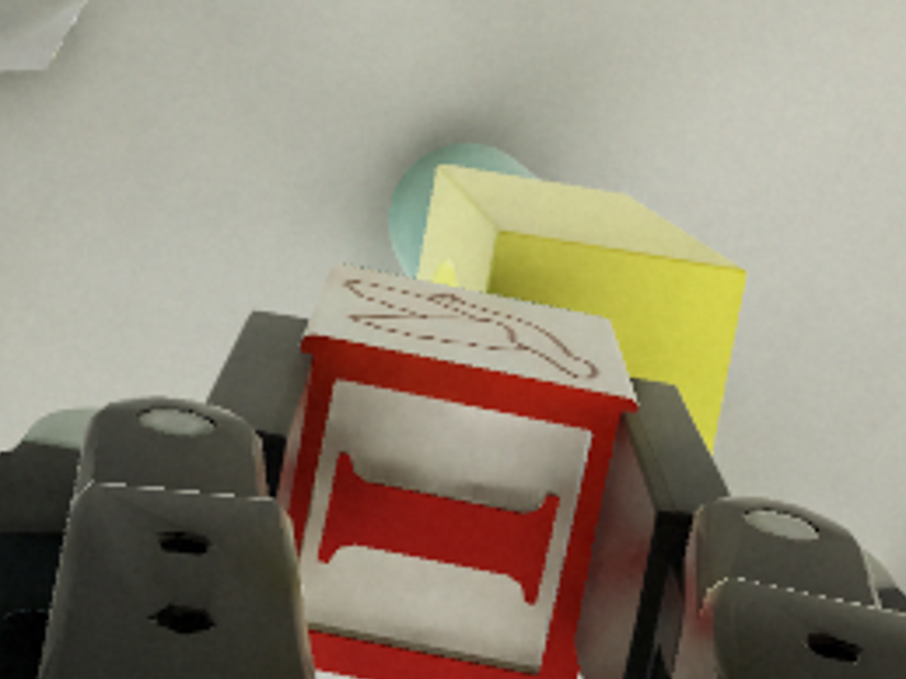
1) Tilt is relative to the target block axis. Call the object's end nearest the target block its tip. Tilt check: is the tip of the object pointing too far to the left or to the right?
right

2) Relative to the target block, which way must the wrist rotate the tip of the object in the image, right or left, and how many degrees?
Left, 8 degrees

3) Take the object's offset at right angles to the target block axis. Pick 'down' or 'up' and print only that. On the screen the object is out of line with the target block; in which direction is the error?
down

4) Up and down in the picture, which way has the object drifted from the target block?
Down

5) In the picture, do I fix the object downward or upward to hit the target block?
Fix it upward in the picture.

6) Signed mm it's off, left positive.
19.3 mm
